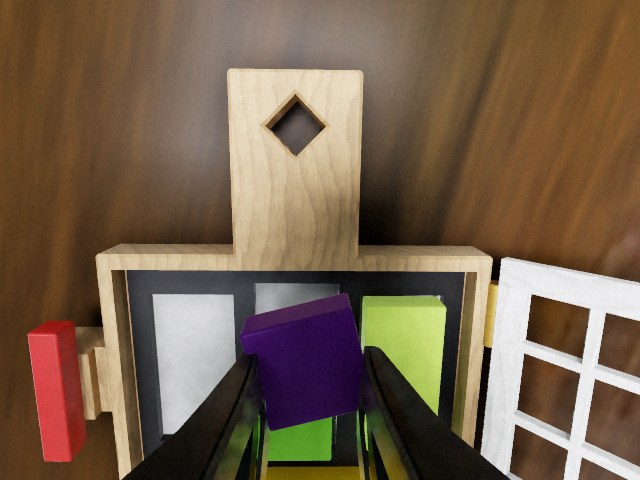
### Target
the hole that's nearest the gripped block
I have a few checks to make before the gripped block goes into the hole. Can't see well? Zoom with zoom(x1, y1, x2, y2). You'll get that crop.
zoom(170, 210, 400, 440)
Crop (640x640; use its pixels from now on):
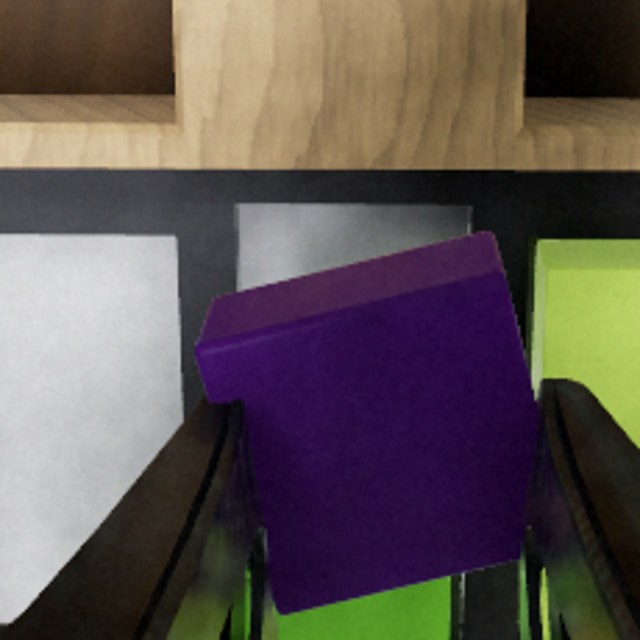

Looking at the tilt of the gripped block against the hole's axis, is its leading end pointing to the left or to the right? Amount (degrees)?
1 deg left

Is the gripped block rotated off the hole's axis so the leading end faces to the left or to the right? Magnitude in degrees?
1 deg left

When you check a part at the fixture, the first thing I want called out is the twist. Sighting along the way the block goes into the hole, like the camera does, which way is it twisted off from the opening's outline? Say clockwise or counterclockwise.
counterclockwise

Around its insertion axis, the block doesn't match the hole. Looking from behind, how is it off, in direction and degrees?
Counter-clockwise by 15°

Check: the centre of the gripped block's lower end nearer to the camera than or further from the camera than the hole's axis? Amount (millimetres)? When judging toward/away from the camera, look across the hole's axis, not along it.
7.7 mm nearer

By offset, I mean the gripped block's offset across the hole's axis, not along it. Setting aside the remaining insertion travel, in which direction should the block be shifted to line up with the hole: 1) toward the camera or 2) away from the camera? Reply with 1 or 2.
2

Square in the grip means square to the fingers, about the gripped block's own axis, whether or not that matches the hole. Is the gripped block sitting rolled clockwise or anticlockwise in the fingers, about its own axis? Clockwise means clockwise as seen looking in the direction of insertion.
anticlockwise
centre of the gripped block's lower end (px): (386, 389)
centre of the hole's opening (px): (353, 315)
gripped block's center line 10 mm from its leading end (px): (387, 446)
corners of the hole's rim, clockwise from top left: (233, 203), (472, 204), (467, 422), (239, 422)
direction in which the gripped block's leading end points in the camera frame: [-0.03, -0.22, 0.98]
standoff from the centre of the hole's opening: 34.4 mm
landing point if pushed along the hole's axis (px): (389, 260)
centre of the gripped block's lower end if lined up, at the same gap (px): (339, 459)
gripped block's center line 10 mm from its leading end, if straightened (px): (385, 444)
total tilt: 1 deg
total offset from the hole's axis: 8.7 mm
